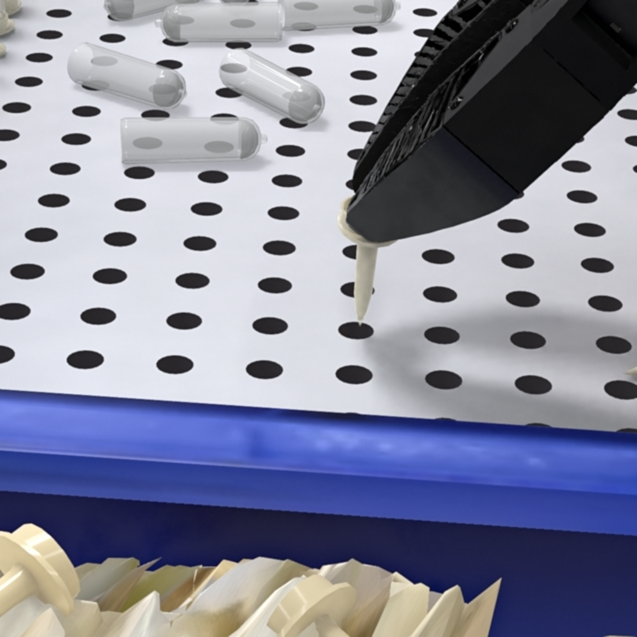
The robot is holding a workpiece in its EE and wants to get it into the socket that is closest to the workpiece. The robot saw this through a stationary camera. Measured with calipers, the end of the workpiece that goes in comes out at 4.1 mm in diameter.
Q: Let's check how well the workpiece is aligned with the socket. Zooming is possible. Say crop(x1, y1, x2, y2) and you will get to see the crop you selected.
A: crop(260, 220, 420, 380)
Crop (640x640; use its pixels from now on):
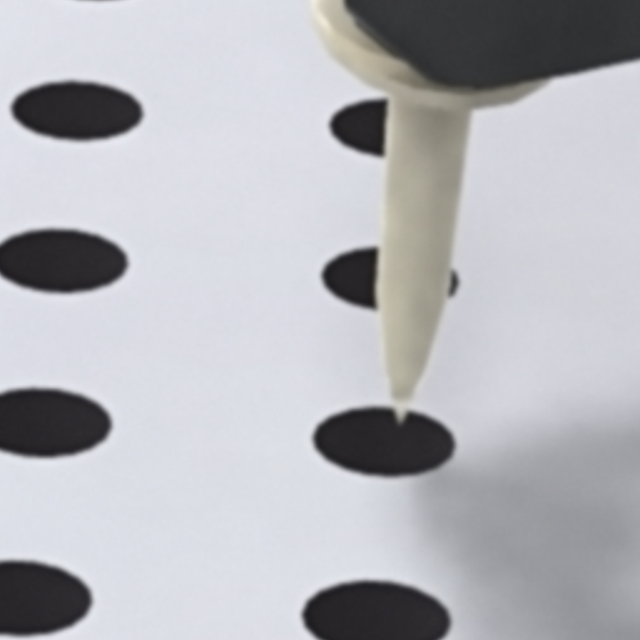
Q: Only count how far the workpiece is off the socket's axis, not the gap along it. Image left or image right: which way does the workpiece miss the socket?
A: Image right
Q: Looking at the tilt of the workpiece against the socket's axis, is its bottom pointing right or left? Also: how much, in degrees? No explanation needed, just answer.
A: Left, 2 degrees
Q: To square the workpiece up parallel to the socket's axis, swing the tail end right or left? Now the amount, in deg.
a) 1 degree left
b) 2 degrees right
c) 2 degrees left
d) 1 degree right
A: c
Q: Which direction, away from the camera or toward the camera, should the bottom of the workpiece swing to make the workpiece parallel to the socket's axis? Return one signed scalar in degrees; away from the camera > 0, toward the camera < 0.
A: -3
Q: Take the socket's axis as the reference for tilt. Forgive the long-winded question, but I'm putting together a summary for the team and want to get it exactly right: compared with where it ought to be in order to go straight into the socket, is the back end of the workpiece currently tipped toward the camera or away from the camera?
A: Toward
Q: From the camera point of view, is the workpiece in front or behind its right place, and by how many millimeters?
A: In front, 2.5 mm
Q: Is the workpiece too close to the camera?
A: Yes.
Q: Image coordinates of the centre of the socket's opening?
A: (384, 441)
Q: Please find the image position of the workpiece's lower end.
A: (399, 425)
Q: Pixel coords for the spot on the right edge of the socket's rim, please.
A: (456, 446)
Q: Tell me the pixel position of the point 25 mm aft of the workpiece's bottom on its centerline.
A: (429, 118)
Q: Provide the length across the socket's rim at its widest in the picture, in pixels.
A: 144 px
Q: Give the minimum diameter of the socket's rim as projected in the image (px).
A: 70 px
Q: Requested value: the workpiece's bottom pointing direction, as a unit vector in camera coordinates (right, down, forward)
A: [-0.07, 0.85, 0.53]
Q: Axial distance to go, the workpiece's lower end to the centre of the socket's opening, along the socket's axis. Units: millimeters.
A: 2.8 mm
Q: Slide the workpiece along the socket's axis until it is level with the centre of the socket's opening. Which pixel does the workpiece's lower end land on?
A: (397, 460)
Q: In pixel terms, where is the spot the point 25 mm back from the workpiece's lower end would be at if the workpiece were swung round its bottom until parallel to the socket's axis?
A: (419, 109)
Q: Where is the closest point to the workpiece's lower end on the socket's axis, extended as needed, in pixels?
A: (386, 407)
